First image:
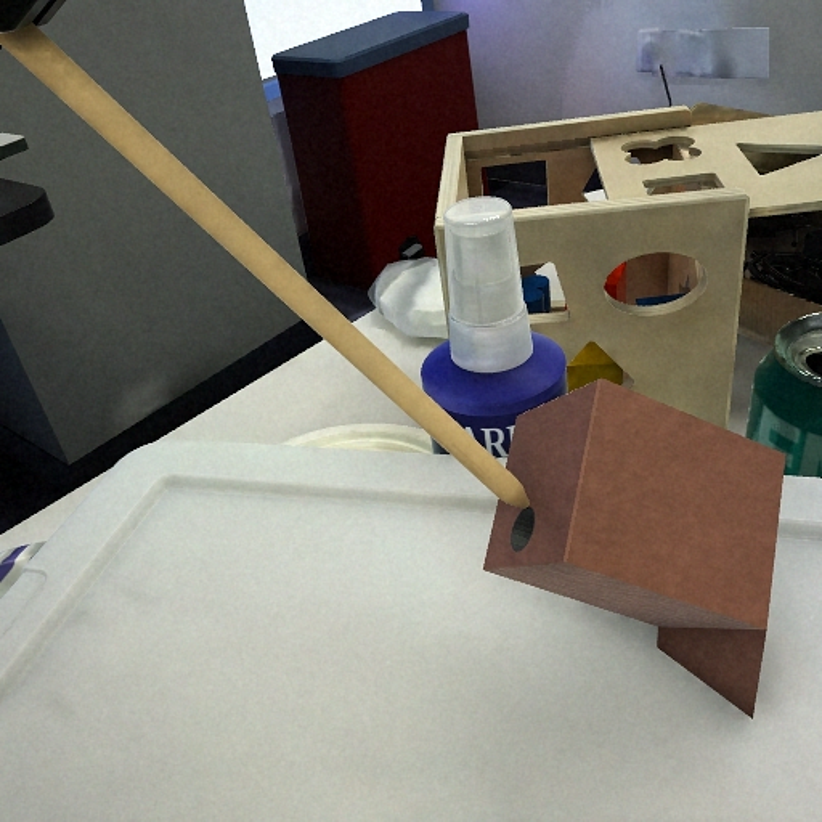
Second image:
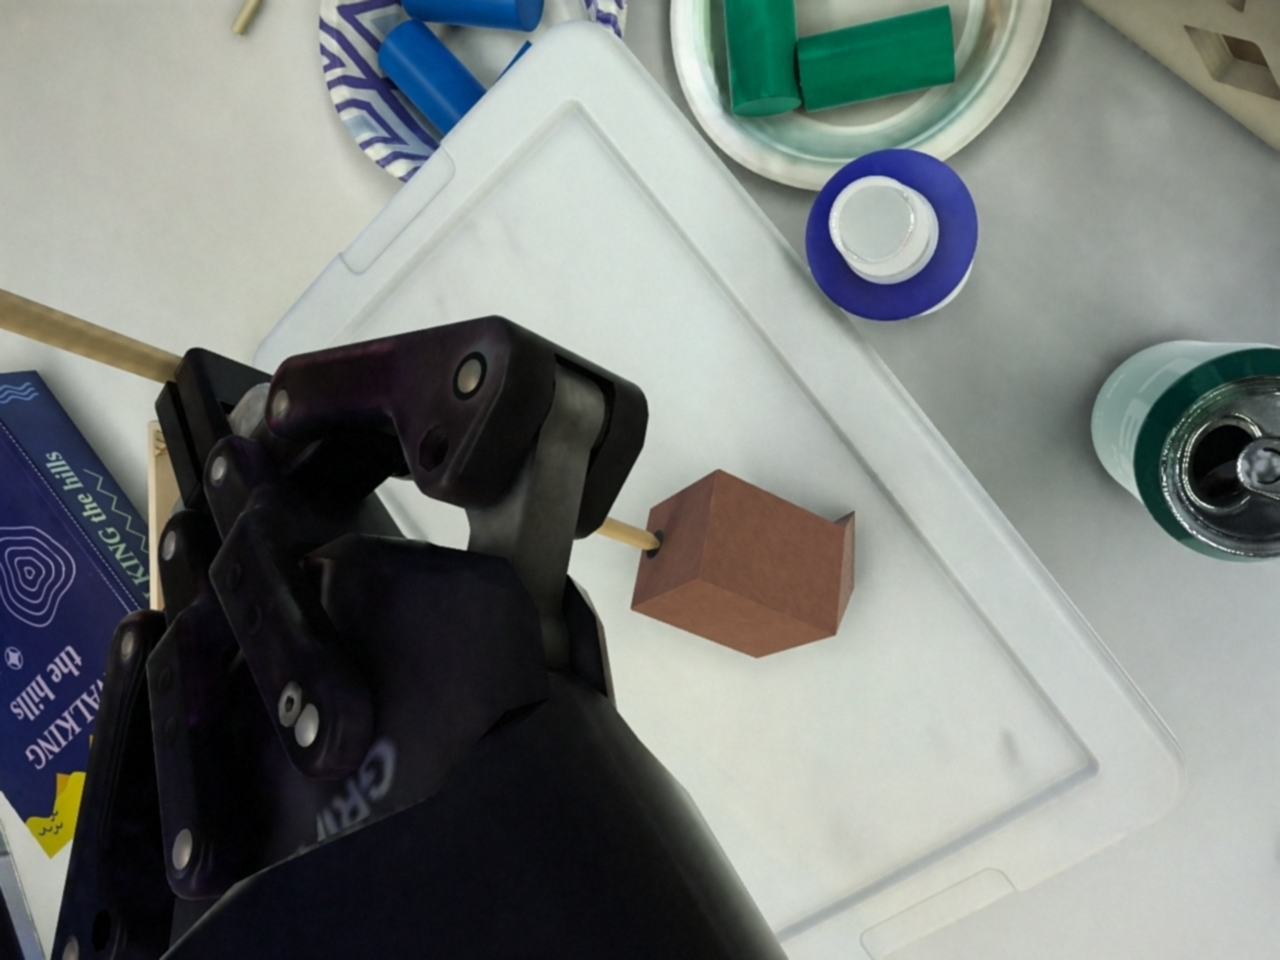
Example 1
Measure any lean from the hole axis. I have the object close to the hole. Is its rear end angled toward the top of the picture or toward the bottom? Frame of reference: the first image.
Top
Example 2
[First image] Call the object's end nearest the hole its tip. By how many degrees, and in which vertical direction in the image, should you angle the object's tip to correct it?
20.4° up
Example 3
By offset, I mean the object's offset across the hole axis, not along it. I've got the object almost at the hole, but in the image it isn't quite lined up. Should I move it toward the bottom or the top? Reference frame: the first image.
bottom
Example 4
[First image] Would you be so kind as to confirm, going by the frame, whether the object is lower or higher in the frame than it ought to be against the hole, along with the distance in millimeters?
Higher, 5.0 mm
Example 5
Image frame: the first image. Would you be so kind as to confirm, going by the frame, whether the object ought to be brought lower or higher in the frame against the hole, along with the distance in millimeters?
Lower, 5.0 mm
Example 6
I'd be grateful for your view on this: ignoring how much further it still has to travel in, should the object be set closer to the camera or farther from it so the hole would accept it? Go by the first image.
farther
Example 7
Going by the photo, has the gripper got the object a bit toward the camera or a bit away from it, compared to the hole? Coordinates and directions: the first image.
A bit toward the camera, 0.7 mm.
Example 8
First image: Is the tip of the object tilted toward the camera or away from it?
away
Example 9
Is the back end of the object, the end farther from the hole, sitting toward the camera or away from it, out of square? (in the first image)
Toward the camera
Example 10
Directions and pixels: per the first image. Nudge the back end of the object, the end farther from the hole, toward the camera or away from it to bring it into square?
Away from it
